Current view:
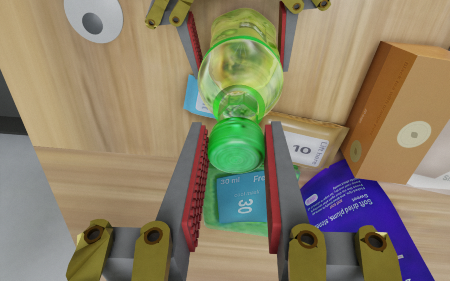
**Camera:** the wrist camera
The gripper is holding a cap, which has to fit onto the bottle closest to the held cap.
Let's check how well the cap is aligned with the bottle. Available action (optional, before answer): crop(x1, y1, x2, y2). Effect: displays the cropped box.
crop(180, 70, 290, 180)
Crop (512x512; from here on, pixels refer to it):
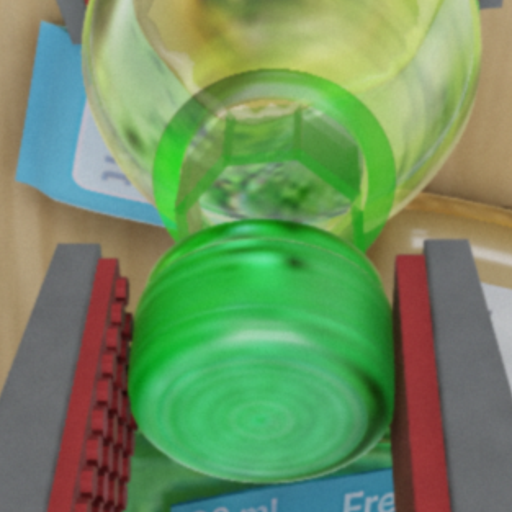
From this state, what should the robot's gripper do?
Tilt the cap's back end 17 degrees closer to the camera, pivoting on its leading end. Shift the cap 2.2 mm closer to the camera. Then guide it straight on.
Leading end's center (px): (264, 300)
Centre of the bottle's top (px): (270, 236)
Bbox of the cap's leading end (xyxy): [145, 216, 385, 373]
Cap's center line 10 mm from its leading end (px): (262, 368)
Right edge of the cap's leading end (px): (384, 305)
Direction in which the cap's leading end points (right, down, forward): [0.05, -0.77, 0.63]
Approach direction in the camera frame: [0.07, -0.55, 0.83]
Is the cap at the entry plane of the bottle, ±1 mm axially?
No
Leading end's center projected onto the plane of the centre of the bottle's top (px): (267, 251)
